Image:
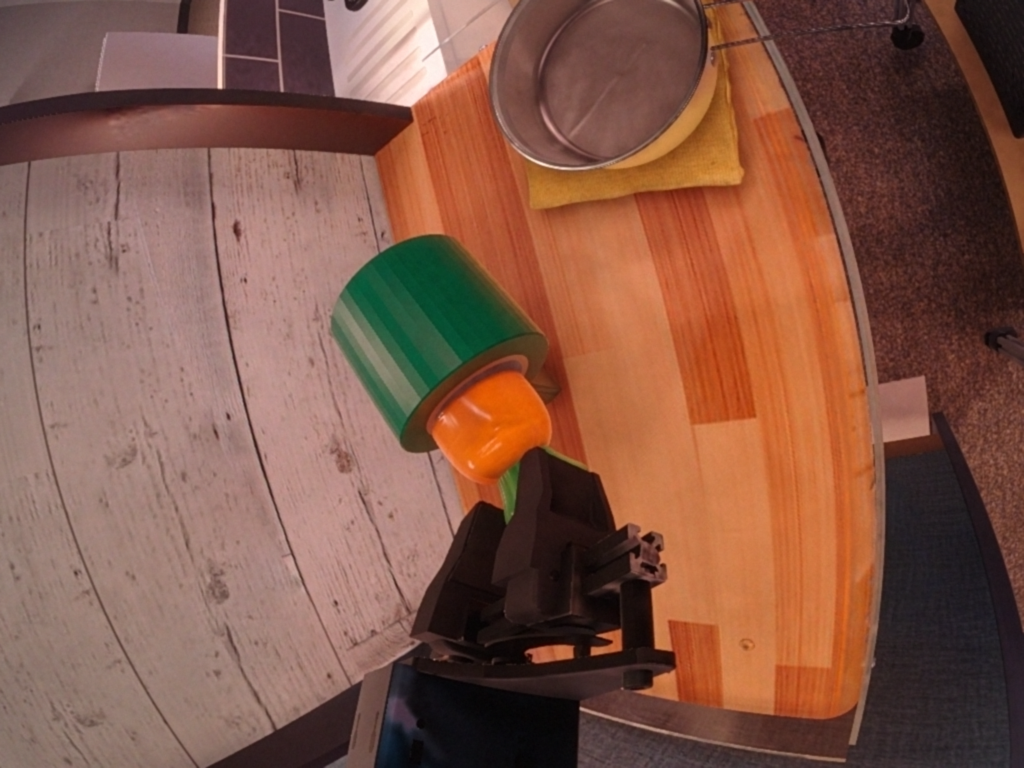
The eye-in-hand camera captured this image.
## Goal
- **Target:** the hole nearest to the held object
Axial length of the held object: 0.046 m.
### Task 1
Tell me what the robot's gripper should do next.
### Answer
Tilt the held object's tail end 3° farther from the camera, pivoting on its leading end. Move the held object 2 mm right and 3 mm farther from the camera. Then guide it straight in.
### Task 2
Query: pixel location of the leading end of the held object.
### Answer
(477, 406)
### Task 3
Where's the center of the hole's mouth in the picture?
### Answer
(478, 398)
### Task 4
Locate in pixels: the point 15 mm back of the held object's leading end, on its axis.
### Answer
(502, 440)
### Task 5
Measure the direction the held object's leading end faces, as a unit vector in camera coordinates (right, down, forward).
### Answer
[-0.58, -0.73, 0.35]
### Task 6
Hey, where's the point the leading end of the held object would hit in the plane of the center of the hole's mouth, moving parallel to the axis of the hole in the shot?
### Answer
(471, 400)
